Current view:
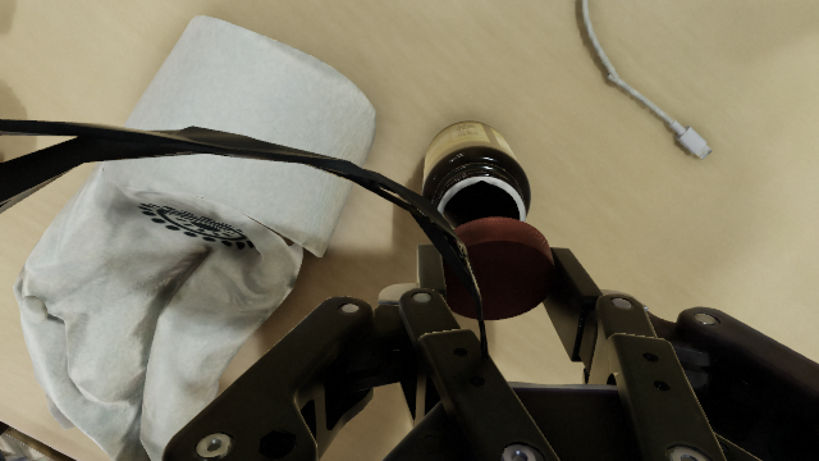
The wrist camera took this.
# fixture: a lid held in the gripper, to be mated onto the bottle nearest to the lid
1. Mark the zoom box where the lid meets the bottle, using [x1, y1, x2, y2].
[360, 160, 610, 410]
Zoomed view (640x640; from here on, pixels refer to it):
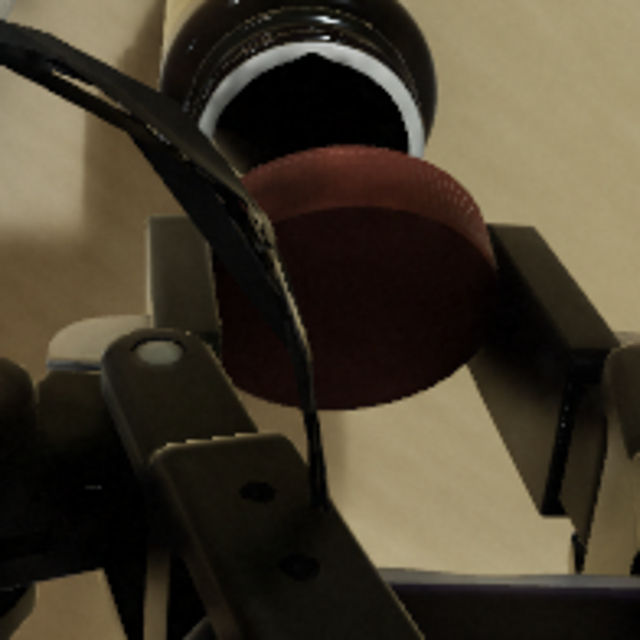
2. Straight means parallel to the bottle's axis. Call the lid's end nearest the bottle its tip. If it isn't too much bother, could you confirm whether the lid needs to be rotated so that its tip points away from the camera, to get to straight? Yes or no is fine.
Yes
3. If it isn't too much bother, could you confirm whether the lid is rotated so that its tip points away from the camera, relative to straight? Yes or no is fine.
No
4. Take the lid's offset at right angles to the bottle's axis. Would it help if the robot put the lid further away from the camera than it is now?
No
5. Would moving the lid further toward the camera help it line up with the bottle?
Yes
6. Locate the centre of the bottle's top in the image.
[308, 153]
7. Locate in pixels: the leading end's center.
[335, 258]
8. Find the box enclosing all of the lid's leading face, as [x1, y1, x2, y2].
[186, 144, 486, 355]
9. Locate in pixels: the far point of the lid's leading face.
[359, 352]
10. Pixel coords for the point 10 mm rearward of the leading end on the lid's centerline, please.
[343, 313]
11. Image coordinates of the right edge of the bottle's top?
[423, 126]
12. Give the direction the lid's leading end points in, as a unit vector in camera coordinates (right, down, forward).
[0.02, -0.67, 0.74]
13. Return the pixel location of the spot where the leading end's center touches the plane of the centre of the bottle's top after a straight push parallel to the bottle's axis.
[319, 192]
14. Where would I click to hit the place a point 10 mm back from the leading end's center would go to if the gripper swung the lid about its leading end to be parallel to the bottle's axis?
[343, 293]
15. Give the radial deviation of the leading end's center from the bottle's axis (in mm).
6.7 mm
